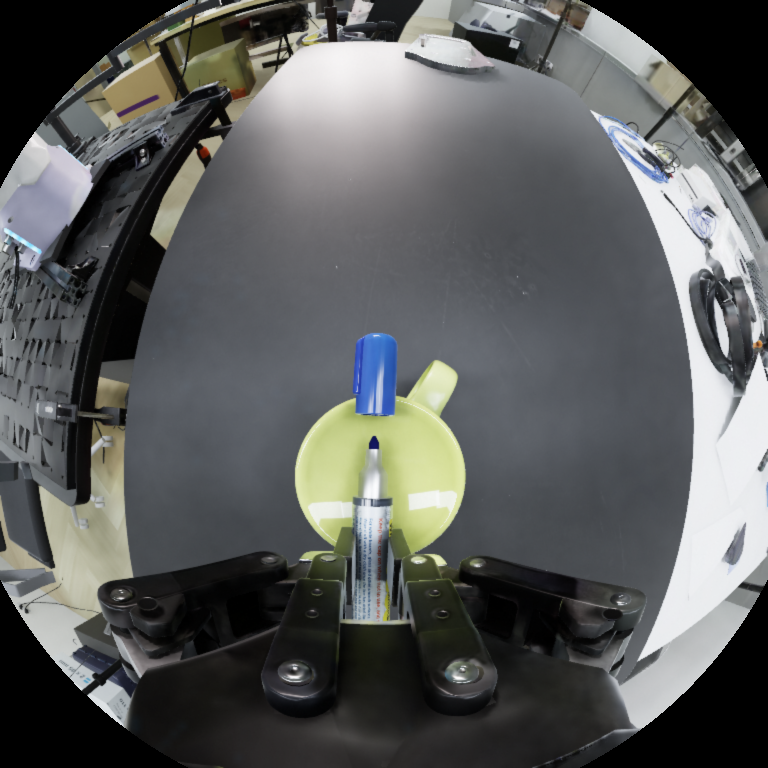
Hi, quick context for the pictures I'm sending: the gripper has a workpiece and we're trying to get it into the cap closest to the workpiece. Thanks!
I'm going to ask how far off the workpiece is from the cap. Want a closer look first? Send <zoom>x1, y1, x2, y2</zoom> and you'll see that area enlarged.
<zoom>310, 380, 410, 480</zoom>
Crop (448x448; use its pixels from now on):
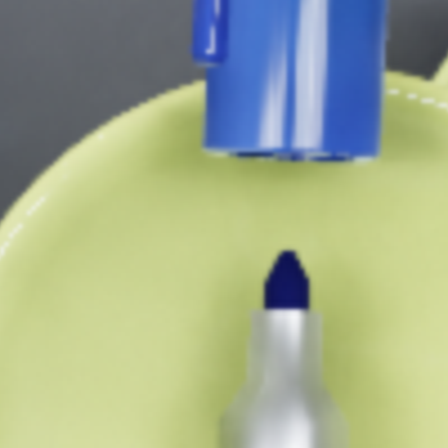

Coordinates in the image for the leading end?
[288, 249]

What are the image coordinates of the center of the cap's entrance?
[291, 156]

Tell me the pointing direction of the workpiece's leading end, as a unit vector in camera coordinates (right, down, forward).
[0.02, -0.96, 0.26]

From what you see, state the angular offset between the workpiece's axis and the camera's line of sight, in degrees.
85 degrees

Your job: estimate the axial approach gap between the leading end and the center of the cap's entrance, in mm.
9.2 mm

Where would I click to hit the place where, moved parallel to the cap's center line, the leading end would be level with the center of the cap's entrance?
[292, 157]

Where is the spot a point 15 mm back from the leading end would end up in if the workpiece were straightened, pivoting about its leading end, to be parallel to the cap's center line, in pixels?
[281, 397]

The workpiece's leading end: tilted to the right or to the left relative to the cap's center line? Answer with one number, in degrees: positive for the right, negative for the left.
-1

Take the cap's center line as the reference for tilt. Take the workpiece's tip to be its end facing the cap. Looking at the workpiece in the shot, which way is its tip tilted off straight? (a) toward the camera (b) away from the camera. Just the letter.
b

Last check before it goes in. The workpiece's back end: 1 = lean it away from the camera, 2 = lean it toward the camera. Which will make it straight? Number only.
1
